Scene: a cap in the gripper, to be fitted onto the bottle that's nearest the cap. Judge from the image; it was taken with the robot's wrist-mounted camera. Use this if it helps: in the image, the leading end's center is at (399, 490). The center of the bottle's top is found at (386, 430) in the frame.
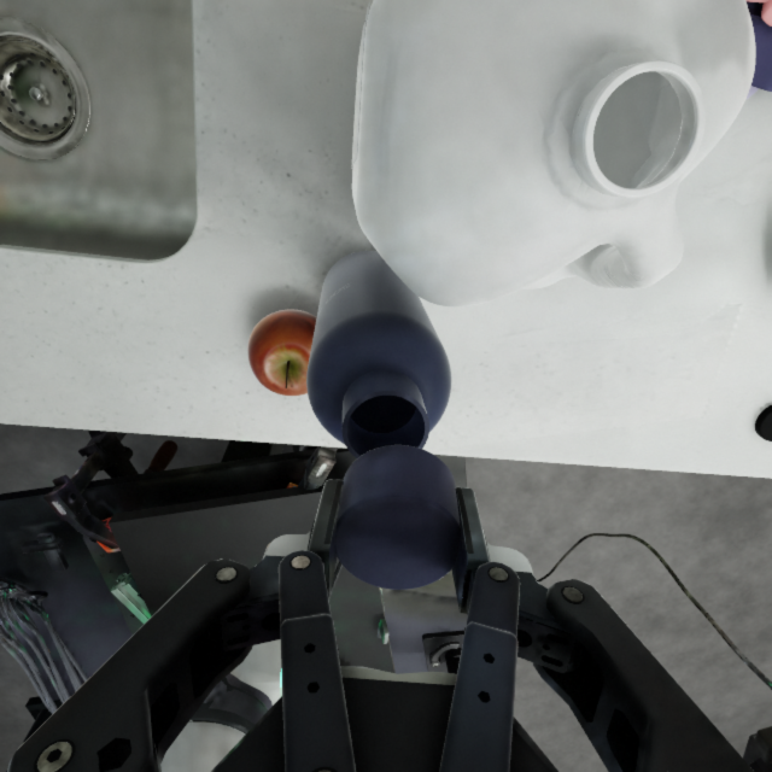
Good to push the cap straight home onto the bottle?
Not yet. Tilt the cap's tail end 7° to the right and 2° toward the viewer, pivoting on its leading end. Move the cap 2 mm to the left and 10 mm toward the viewer. Then guide it straight on.
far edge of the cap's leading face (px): (405, 533)
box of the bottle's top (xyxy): [342, 390, 429, 466]
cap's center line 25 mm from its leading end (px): (397, 540)
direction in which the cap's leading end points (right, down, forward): [0.04, -0.47, 0.88]
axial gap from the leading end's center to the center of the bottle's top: 29 mm
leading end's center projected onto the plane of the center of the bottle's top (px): (392, 449)
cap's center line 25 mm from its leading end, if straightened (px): (406, 537)
